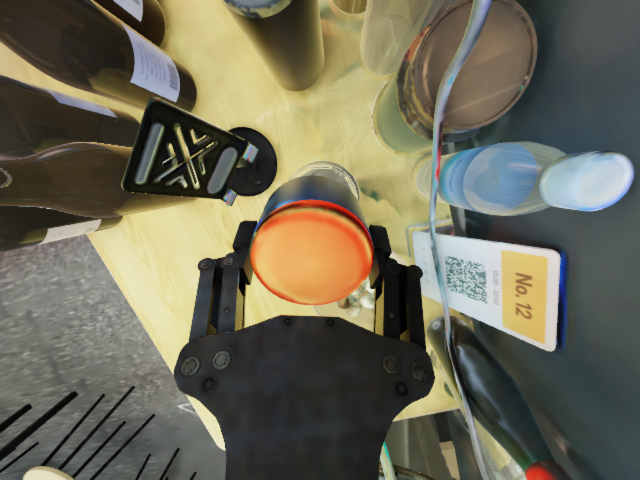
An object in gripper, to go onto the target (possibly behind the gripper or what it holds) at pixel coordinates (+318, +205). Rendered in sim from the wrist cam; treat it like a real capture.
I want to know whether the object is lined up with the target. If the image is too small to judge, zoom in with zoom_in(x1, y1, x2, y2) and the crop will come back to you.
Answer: zoom_in(240, 110, 420, 290)
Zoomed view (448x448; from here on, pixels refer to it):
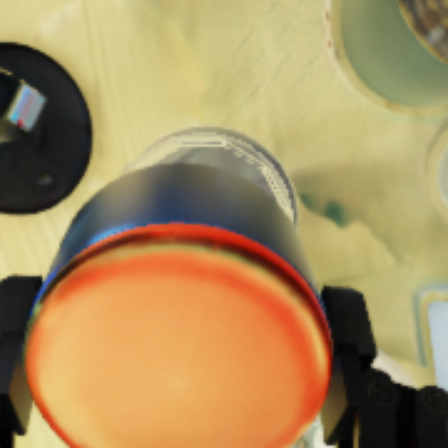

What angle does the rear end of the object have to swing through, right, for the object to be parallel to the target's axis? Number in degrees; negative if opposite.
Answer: -4.7

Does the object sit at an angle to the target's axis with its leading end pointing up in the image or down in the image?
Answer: Up

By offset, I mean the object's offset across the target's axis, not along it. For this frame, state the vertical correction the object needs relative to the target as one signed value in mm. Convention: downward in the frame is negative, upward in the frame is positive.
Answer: +9.1 mm
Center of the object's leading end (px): (182, 284)
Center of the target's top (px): (195, 238)
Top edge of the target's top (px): (195, 135)
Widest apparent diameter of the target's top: 197 px
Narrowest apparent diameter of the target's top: 191 px
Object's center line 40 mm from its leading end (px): (178, 378)
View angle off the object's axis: 26.9°
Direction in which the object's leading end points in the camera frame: [-0.01, -0.51, 0.86]

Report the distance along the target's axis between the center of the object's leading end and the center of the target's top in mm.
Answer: Hard to tell when looking along the axis: roughly 18 to 35 mm. A side view would settle it.
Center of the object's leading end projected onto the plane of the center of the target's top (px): (190, 269)
